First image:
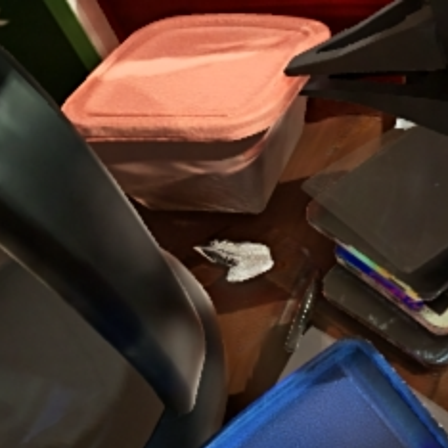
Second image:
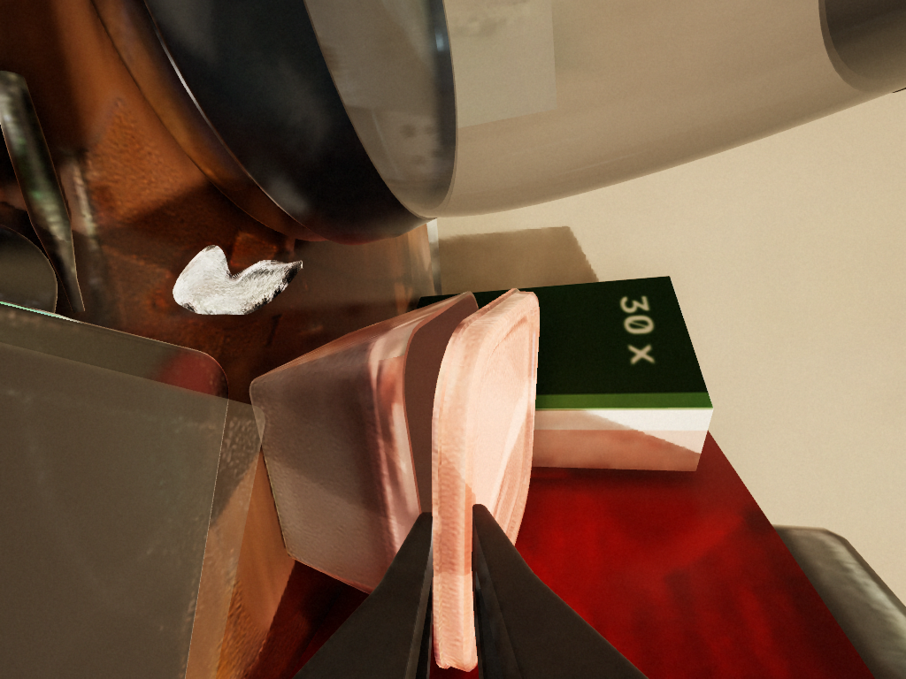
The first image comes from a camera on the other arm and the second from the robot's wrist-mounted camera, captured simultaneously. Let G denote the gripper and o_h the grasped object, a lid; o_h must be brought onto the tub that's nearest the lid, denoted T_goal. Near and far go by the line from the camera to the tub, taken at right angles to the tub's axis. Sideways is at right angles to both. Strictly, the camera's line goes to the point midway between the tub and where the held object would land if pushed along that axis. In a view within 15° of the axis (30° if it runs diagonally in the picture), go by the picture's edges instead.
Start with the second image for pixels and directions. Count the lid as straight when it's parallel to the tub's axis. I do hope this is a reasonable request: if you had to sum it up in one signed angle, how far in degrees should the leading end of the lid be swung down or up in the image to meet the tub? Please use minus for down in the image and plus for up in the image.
-8.3°

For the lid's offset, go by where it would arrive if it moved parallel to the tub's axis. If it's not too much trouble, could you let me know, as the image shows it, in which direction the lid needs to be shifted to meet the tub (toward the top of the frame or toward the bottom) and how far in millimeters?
Toward the top of the frame, 5 mm

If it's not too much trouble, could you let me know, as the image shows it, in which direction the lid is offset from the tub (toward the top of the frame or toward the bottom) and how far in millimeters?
Toward the bottom of the frame, 5 mm

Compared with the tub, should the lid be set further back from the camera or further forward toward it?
Further back

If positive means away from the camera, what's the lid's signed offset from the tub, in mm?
-3 mm

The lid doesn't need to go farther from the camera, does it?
Yes, it does.
